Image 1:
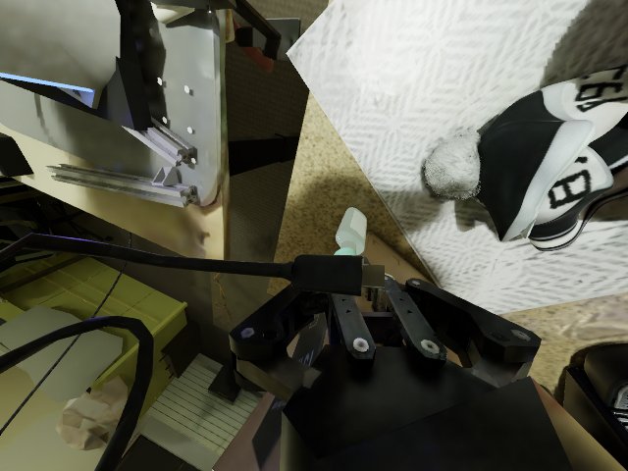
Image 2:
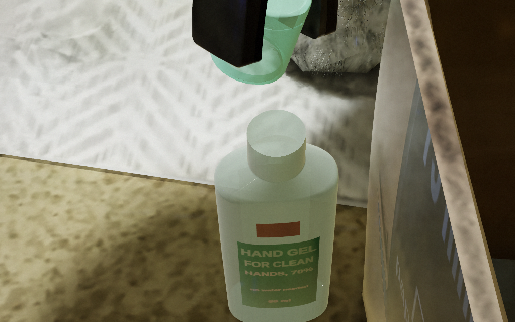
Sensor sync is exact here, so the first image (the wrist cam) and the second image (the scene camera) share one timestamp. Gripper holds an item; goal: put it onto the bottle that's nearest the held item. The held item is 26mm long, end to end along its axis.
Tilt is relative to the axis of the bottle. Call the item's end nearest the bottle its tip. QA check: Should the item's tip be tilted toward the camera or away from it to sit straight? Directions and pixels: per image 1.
The tip should be tilted 3° away from the camera.
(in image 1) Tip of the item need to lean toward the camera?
No
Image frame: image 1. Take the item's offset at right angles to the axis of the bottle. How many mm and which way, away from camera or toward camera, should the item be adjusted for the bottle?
11.9 mm away from the camera.
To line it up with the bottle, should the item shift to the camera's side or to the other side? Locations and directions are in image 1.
the other side
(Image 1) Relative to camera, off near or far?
Near
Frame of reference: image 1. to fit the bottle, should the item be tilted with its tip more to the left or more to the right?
right
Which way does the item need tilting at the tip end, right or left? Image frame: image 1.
Right
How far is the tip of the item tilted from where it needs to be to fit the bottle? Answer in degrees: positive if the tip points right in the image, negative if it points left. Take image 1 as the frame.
-18°
